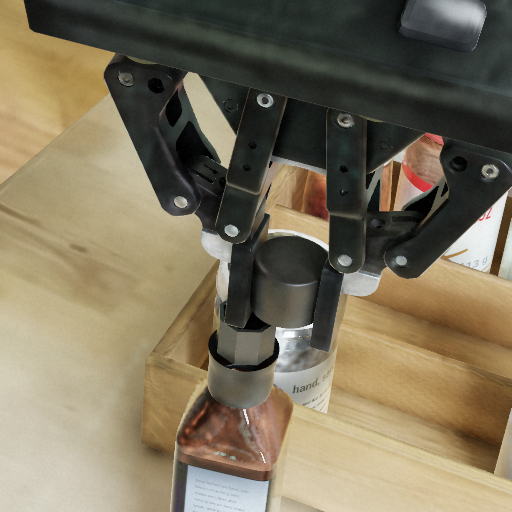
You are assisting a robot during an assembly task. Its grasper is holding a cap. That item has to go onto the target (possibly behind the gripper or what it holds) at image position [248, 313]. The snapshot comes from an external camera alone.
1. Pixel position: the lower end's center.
(286, 303)
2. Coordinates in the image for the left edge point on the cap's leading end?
(249, 299)
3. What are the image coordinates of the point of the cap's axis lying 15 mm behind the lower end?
(290, 270)
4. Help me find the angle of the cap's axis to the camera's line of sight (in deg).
49 degrees
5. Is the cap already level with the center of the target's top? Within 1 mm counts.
no
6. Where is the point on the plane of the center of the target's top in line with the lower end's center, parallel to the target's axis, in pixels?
(284, 321)
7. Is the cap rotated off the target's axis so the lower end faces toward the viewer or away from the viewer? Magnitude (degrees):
0 degrees
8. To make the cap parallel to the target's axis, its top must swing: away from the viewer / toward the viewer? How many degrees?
0 degrees
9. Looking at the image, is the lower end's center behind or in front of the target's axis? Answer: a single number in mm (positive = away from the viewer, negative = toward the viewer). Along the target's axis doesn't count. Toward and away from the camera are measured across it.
-2.2
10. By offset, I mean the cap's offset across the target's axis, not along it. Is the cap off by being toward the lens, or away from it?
Toward the lens, 2.2 mm.
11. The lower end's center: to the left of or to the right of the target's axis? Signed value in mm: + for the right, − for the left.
13.0
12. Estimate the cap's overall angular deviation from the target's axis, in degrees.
0 degrees
